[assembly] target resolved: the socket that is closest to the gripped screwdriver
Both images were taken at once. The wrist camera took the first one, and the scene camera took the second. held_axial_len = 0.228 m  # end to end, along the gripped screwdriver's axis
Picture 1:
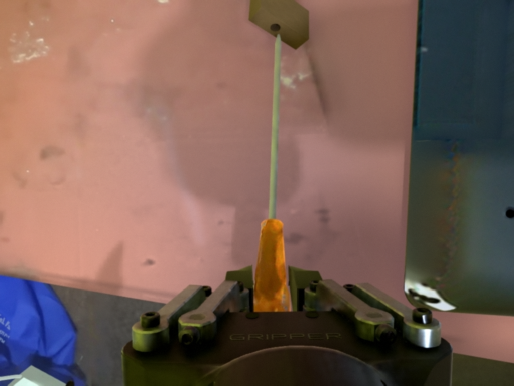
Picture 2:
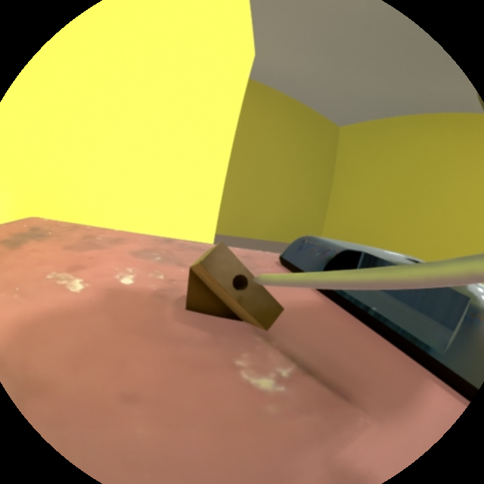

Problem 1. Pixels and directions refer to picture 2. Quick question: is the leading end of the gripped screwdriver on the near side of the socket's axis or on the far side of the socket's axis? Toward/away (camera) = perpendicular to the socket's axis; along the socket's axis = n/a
Far side
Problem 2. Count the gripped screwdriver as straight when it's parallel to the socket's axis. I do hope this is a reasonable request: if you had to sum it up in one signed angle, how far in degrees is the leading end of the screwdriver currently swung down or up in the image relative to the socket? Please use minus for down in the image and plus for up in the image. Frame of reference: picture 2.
+2°
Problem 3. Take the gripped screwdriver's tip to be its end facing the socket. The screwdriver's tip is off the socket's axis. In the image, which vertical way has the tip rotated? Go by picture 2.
Up
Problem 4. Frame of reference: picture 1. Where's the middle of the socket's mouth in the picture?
(275, 27)
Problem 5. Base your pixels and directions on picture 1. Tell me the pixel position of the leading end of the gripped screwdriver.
(278, 34)
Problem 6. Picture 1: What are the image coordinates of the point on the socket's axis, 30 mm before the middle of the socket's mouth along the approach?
(273, 60)
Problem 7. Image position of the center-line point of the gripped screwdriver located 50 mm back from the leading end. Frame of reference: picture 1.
(276, 94)
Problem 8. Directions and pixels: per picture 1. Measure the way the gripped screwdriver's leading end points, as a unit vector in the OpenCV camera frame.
[0.05, -0.93, 0.38]
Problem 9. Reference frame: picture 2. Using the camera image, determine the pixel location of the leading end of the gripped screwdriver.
(254, 279)
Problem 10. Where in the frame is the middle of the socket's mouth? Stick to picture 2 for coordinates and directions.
(240, 282)
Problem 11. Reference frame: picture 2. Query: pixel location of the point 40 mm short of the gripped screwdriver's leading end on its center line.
(332, 280)
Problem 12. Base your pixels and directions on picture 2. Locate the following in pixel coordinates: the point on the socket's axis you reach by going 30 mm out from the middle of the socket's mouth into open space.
(279, 282)
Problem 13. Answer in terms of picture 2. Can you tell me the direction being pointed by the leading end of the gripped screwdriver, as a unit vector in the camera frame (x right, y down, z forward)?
[-0.39, 0.16, 0.91]
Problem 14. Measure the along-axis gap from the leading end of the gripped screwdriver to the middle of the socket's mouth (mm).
8.4 mm
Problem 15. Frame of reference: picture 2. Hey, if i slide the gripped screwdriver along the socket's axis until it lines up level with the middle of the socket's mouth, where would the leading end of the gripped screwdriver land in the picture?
(245, 279)
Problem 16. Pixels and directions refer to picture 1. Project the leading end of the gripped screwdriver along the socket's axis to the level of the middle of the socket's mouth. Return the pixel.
(278, 25)
